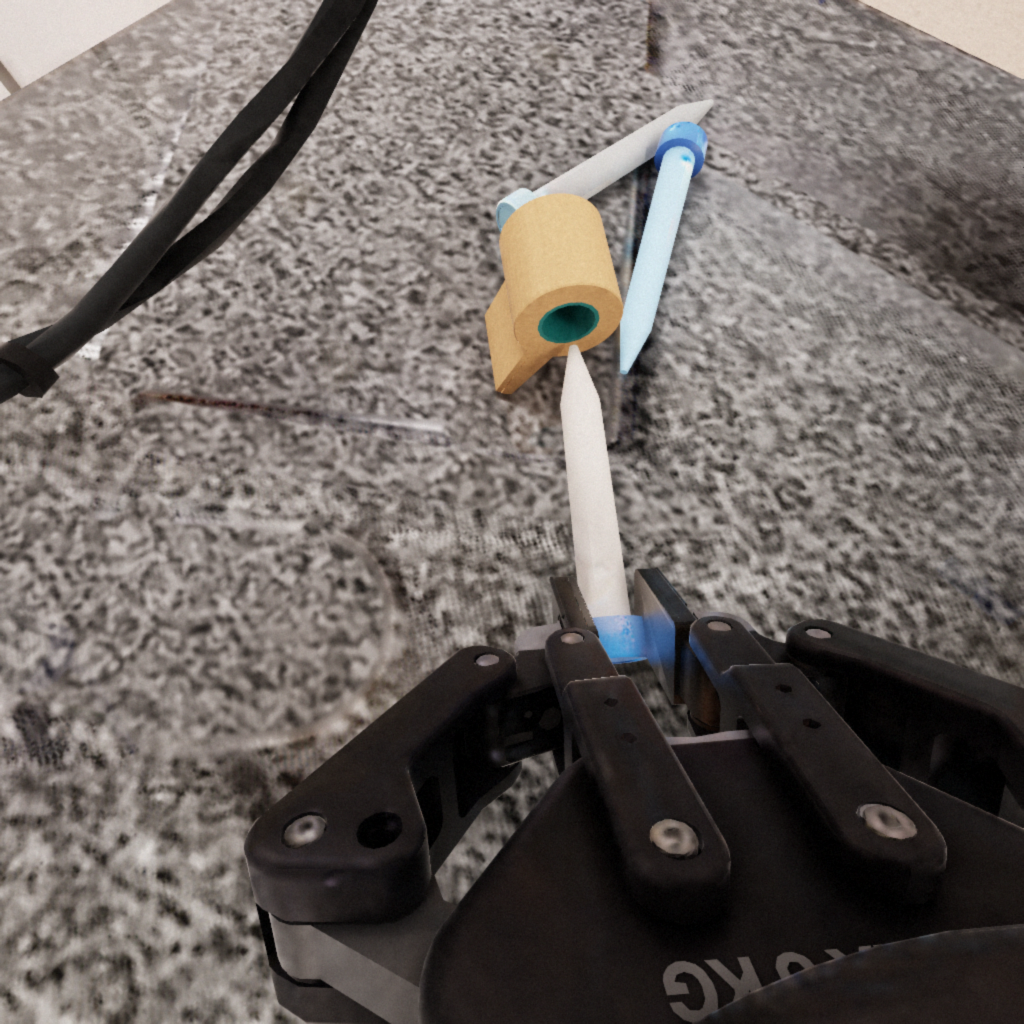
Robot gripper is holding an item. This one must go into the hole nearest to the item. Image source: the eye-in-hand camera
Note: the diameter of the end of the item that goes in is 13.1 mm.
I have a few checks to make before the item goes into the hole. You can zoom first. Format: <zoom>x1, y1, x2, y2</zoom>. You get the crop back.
<zoom>470, 230, 690, 450</zoom>
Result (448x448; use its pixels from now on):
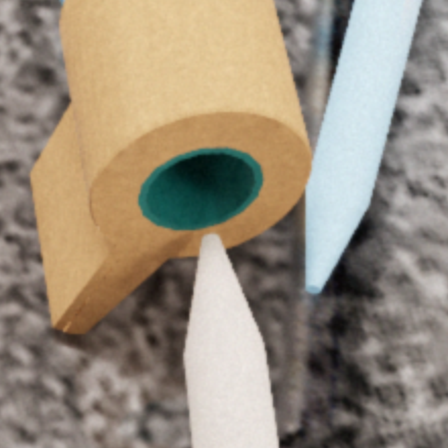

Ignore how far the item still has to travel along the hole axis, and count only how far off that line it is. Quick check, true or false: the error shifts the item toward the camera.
False

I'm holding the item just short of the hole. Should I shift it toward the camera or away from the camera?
I should shift it toward the camera.

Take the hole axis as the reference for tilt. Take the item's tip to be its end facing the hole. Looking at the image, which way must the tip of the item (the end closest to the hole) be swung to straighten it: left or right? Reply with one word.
left

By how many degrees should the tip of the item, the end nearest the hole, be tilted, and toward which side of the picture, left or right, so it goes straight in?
4° to the left

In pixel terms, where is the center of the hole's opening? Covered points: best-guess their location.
(200,190)

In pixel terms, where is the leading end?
(210,238)

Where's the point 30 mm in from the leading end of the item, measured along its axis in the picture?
(229,395)

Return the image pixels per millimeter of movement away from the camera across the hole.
3.8

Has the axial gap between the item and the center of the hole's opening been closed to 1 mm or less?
No

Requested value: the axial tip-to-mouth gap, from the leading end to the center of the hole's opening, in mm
4 mm

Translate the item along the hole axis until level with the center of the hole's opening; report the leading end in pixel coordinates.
(206,220)
